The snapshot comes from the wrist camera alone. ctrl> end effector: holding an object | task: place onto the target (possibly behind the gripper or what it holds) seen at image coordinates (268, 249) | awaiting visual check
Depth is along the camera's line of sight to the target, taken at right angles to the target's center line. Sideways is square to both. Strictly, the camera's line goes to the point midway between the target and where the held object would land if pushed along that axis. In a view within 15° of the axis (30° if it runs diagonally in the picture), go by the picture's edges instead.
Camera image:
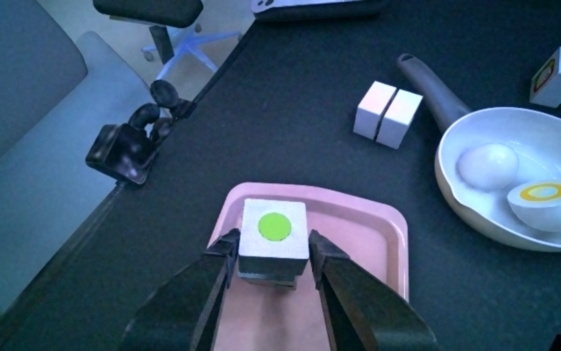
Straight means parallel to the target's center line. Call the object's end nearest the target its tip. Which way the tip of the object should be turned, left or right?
It should be turned to the right.

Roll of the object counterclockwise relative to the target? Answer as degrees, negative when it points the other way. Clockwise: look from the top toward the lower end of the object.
5.0

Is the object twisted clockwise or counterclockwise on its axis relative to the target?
counterclockwise

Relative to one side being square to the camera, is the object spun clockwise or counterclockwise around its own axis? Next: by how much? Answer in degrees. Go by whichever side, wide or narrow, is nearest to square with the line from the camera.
counterclockwise, 6.8°

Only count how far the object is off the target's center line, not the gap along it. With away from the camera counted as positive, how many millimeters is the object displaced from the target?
-2.7 mm

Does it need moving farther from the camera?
Yes.
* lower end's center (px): (271, 245)
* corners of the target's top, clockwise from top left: (244, 221), (298, 223), (294, 281), (235, 277)
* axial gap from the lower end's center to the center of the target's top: 11.7 mm
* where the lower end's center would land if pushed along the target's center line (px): (274, 250)
